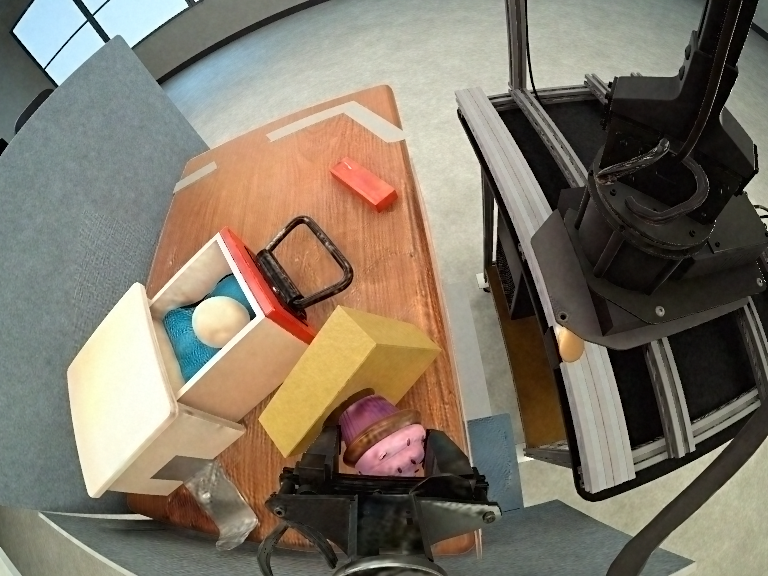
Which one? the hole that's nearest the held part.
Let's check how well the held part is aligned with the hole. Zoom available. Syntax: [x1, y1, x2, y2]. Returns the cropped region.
[250, 330, 430, 510]
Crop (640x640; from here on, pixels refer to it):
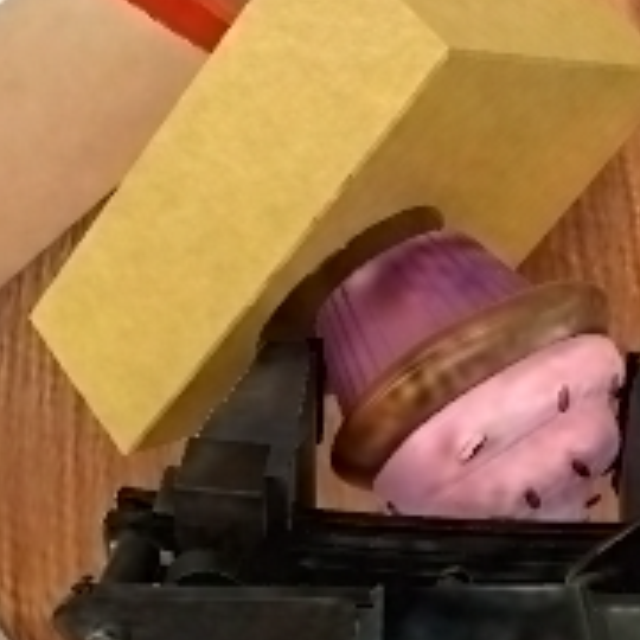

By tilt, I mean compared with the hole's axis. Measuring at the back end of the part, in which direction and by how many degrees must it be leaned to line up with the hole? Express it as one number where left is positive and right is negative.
-8°

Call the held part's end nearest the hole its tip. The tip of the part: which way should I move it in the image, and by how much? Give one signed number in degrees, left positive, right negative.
8°

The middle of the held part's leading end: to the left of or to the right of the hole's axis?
Right

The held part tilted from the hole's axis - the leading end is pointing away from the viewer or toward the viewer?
Away

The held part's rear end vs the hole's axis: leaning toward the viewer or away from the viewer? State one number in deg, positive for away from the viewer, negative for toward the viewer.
-3
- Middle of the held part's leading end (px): (391, 282)
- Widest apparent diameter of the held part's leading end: 182 px
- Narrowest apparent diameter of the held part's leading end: 64 px
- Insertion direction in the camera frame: [-0.66, -0.58, 0.48]
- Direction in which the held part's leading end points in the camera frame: [-0.55, -0.62, 0.57]
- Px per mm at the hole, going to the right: 5.9
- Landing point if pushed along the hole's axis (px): (382, 272)
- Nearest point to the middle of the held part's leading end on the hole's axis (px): (360, 299)
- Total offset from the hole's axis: 7.0 mm
